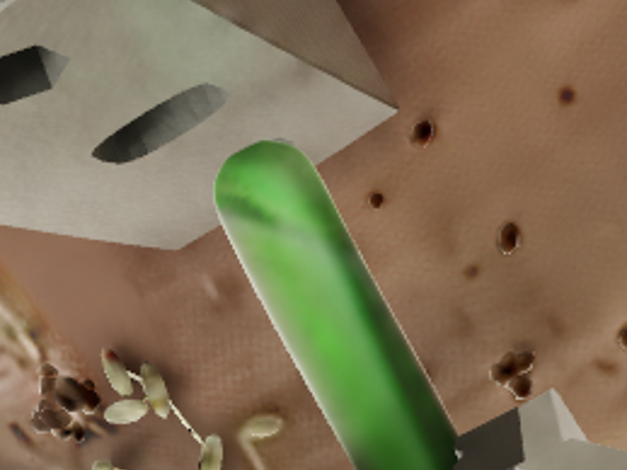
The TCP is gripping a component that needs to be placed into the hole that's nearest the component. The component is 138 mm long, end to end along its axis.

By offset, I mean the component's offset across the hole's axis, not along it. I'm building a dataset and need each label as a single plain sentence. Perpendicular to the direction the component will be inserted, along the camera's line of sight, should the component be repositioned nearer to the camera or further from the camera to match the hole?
It should be repositioned nearer to the camera.

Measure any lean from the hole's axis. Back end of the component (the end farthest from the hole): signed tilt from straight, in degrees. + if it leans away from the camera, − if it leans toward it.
8.5°

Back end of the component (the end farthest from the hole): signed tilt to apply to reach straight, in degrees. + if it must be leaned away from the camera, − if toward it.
-8.5°

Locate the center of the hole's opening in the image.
(161, 125)

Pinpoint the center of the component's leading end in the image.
(246, 149)

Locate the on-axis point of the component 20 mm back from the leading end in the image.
(308, 275)

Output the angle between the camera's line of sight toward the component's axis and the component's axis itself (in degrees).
78.2

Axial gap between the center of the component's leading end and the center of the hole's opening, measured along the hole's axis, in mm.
8 mm

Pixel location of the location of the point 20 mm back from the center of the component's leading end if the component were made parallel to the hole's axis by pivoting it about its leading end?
(308, 271)

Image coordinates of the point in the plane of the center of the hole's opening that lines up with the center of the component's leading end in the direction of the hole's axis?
(223, 104)
